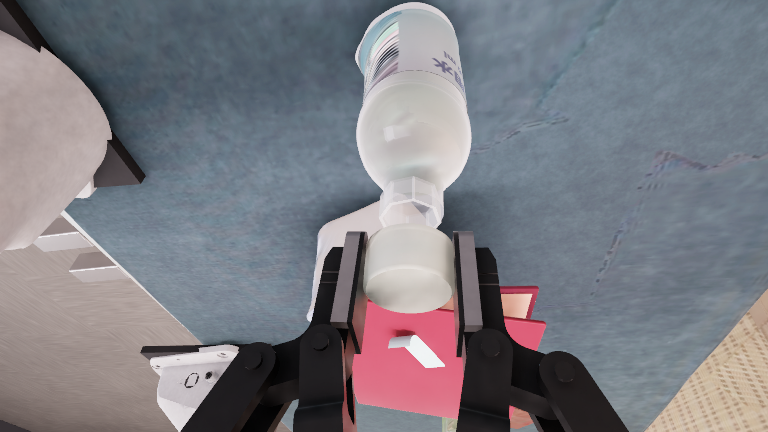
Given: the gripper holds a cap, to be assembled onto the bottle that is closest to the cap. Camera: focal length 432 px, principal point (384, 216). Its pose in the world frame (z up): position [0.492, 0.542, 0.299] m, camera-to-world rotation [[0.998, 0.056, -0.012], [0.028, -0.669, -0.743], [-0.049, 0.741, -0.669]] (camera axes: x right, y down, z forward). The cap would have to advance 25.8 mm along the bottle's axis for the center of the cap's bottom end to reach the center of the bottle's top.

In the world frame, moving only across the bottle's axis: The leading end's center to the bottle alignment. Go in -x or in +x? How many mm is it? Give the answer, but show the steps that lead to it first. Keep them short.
Move right ≈ 0.0 mm, along [1.00, 0.06, 0.00]
Move away from the camera ≈ 12.3 mm, along [0.06, -1.00, 0.00]
x: 0.0 × 1.0 + 12.3 × 0.06 = 0.7 mm
=> 0.7 mm +x
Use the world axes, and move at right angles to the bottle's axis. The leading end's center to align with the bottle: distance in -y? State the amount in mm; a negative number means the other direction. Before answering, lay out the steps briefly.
Move right ≈ 0.0 mm, along [1.00, 0.06, 0.00]
Move away from the camera ≈ 12.3 mm, along [0.06, -1.00, 0.00]
y: 0.0 × 0.06 + 12.3 × -1.0 = -12.3 mm
=> 12.3
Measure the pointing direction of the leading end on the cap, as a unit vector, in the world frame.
[0.01, 0.03, -1.00]
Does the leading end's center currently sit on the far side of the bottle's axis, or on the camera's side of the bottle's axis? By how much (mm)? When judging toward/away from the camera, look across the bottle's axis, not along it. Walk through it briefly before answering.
Leading end at (409, 251), bottle at (410, 220)
Gap along the axis ≈ 25.8 mm
Pushed straight on, it lands at (410, 199)
Its miss has a component of 20.5 px towards the camera
Scale that way ≈ 1.66 px/mm
Offset = 20.5 / 1.66 = 12.3 mm
=> 12.3 mm to the camera's side
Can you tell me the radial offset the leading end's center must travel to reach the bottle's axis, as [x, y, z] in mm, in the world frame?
[0.8, -12.3, 0.0]
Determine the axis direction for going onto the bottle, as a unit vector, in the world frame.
[0.00, 0.00, -1.00]
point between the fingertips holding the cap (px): (409, 260)
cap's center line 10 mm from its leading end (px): (408, 274)
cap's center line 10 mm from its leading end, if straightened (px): (409, 274)
